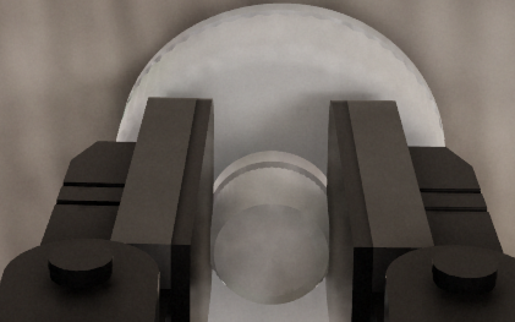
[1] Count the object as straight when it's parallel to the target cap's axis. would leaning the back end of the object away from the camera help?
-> yes
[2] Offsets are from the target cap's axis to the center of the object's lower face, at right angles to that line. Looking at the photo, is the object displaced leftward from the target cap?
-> Yes
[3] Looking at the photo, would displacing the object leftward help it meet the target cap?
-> No
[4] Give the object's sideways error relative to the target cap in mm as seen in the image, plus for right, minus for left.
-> -1 mm
